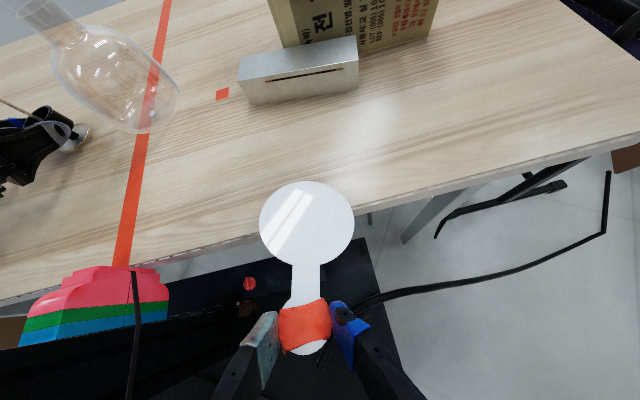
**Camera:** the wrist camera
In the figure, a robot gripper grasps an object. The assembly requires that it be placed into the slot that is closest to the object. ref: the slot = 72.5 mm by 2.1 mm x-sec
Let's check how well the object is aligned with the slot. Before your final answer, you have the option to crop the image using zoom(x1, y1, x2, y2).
zoom(80, 10, 470, 400)
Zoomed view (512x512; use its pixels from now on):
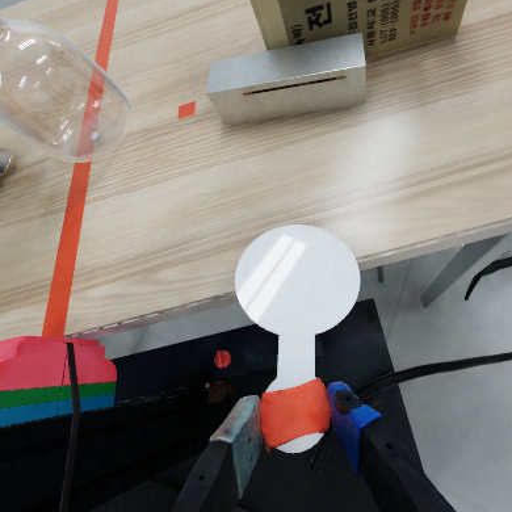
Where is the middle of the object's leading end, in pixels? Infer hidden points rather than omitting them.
(299, 224)
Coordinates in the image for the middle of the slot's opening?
(292, 85)
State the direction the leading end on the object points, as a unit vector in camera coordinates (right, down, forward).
[-0.01, -0.84, 0.54]
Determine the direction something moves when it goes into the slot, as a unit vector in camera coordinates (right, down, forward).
[-0.01, -0.93, 0.38]
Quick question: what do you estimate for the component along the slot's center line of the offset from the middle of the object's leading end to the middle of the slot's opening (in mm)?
130.6 mm
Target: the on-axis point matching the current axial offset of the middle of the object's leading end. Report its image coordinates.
(287, 225)
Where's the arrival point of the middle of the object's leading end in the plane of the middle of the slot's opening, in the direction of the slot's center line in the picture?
(301, 84)
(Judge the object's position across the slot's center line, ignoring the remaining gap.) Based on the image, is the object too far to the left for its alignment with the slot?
No
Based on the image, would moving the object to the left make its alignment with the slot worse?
No
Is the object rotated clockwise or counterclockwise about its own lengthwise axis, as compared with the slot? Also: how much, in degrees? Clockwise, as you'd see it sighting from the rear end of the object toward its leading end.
Clockwise, 13°
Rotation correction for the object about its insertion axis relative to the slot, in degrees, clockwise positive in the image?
-13
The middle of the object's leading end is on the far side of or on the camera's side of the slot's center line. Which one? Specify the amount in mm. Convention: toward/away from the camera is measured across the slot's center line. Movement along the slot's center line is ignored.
Camera's side, 2.0 mm
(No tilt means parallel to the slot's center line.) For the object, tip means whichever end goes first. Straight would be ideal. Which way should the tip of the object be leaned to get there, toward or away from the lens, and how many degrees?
Toward the lens, 11°
